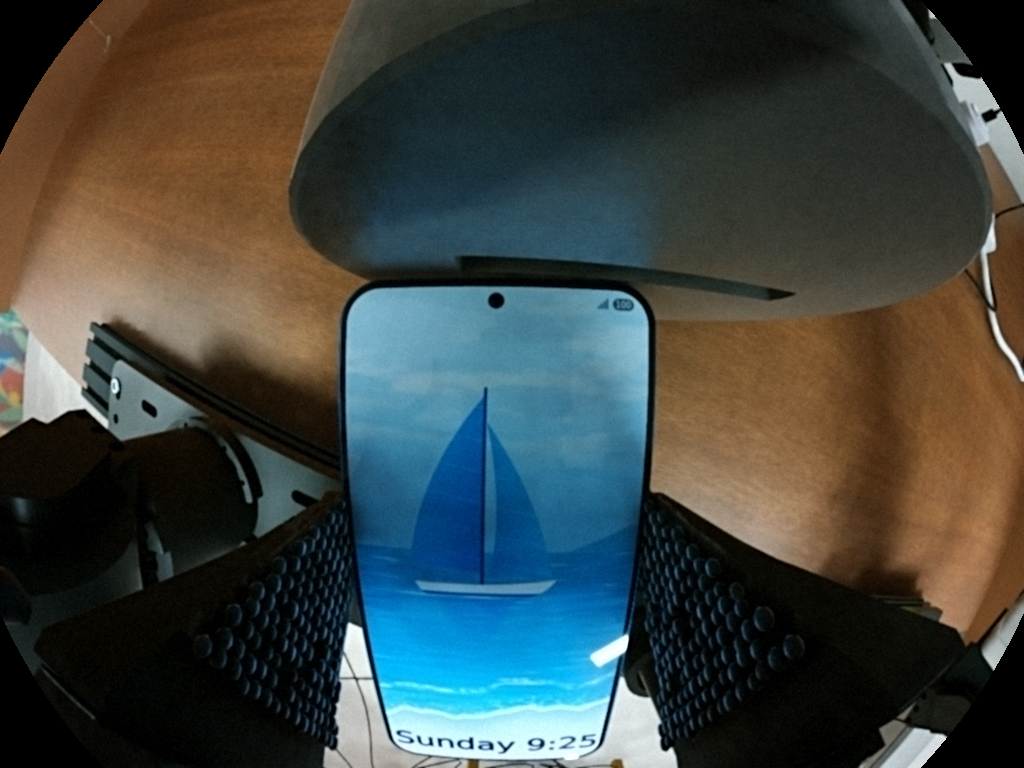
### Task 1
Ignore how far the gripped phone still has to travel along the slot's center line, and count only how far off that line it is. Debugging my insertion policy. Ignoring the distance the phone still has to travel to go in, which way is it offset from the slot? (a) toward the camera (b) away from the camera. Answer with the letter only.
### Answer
b
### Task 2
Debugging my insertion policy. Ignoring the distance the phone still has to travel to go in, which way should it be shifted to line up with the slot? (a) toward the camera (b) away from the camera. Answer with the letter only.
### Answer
a
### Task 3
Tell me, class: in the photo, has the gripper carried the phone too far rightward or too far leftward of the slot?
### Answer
It has carried it too far leftward.
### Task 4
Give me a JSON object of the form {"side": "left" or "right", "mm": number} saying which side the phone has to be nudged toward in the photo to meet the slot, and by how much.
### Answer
{"side": "right", "mm": 32.4}
